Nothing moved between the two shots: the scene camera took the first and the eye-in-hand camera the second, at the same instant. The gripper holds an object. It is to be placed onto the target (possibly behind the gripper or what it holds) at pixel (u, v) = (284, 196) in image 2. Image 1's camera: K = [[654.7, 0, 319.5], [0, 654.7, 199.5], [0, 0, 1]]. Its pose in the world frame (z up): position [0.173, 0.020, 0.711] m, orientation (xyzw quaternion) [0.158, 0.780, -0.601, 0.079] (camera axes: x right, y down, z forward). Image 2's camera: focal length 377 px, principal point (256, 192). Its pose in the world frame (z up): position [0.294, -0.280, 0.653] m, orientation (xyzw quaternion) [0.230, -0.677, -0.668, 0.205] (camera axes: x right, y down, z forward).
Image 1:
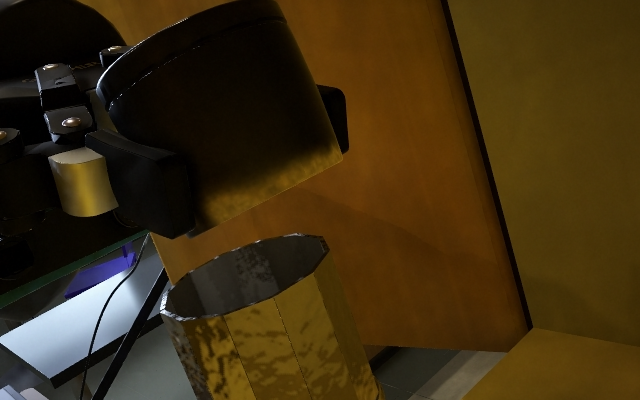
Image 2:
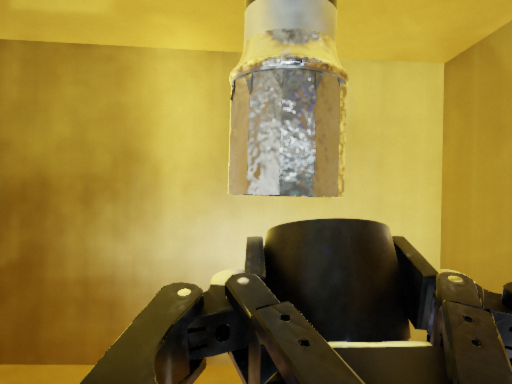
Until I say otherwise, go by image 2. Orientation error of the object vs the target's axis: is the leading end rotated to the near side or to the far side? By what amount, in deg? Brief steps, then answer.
If it were straight, the object would be seen about 94° from end-on
It's seen about 80° from end-on
Its tail end leans 94 - 80 = 14° to the near side, so its leading end points to the far side
=> far side, 14 degrees

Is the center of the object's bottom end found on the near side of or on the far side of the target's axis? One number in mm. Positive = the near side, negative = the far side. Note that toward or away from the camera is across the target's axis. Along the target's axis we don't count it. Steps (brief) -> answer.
Image 2: leading end at (326, 230), target at (284, 196)
Image 1: leading end at (267, 200), target at (244, 272)
Let g be the gap along the axis, d the offset away from image 2's camera, and s the offset to the right in image 2
s ≈ 18.2 mm
In image 2 it looks 14.1 mm out along the axis: 1.0 g + 0.01 d = 14.1
In image 1 it looks 13.8 mm across the axis (right is positive): 0.62 d + 0.78 s = 13.8
Solving: g = 14.1 mm, d = -0.6 mm
=> 0.6

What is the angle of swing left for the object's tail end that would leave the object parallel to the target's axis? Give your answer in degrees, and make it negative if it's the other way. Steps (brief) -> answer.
Leading end at (326, 230)
30 mm back along its center line: (330, 304)
If it were straight, that would be at (324, 301)
The difference has a component of 5.1 px right
At about 2.46 px/mm, that's 5.1 / 2.46 = 2.1 mm
Its tail end leans asin(2.1 / 30) = 4° that way, so its leading end points left
=> 4

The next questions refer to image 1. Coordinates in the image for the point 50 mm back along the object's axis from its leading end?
(189, 47)

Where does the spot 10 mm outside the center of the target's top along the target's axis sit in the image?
(232, 240)

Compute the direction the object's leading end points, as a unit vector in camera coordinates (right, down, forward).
[0.45, 0.89, 0.04]

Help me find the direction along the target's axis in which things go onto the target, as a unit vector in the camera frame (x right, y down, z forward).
[0.31, 0.91, 0.27]

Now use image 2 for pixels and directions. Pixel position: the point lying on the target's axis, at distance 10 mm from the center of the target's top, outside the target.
(283, 219)

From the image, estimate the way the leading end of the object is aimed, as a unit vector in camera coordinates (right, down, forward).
[-0.01, -0.96, 0.28]

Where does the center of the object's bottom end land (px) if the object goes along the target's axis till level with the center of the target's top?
(327, 197)

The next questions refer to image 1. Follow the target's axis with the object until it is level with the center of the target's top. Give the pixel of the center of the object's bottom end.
(283, 243)

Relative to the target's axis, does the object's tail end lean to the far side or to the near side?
far side

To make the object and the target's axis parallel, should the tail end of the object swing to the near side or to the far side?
near side

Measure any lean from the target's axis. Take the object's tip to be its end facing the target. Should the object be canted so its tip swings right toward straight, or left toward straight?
Left

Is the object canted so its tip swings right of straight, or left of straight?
Right
